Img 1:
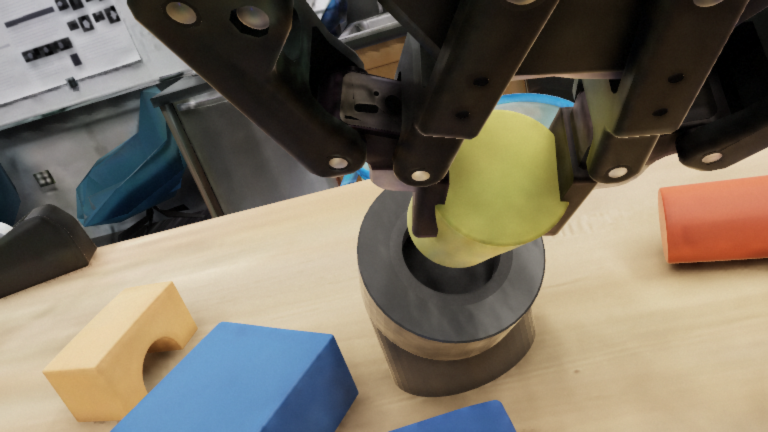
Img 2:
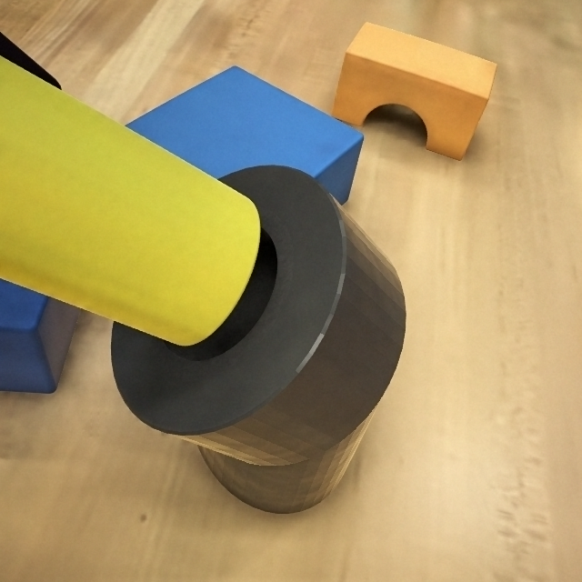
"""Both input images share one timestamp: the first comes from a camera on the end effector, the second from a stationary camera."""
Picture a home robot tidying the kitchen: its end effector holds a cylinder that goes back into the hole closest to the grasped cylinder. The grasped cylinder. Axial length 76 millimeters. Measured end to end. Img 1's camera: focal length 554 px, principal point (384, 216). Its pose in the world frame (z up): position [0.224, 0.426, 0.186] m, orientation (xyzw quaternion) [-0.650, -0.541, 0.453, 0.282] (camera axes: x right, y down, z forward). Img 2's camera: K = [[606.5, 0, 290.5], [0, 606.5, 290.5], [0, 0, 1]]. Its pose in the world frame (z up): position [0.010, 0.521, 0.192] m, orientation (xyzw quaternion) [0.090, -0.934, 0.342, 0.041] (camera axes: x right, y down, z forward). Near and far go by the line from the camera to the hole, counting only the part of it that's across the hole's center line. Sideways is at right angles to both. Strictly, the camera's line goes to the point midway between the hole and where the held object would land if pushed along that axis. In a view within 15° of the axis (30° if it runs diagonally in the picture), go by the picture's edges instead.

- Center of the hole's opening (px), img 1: (451, 248)
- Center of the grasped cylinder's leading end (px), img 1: (455, 220)
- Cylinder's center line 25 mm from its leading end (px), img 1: (466, 208)
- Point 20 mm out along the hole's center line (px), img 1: (457, 228)
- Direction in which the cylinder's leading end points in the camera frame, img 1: [-0.03, 0.18, 0.98]
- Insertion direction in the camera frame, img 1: [-0.01, 0.42, 0.91]
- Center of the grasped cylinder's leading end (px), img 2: (211, 270)
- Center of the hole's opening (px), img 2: (215, 288)
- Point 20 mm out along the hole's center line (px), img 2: (162, 252)
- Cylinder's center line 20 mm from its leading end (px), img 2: (138, 235)
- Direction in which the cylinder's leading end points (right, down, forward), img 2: [0.73, 0.37, 0.57]
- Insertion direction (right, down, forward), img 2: [0.54, 0.42, 0.73]
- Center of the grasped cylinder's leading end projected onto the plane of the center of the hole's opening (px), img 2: (237, 288)
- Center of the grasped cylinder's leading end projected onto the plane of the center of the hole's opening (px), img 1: (452, 231)

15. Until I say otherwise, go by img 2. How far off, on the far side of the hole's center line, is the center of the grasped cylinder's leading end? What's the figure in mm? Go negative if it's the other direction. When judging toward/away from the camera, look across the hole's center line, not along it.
-7

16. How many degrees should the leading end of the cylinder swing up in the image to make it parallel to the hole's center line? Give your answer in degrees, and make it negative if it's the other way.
-8

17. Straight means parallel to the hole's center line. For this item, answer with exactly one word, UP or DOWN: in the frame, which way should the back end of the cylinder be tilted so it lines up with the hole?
UP

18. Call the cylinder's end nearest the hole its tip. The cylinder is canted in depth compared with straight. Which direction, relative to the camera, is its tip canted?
Toward the camera

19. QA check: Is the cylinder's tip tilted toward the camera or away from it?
The tip is tilted 12° toward the camera.

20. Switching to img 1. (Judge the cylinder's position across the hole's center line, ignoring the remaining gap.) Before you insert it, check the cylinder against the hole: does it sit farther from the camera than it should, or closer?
Farther

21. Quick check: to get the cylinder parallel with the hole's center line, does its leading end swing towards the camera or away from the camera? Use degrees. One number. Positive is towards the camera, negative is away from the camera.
14
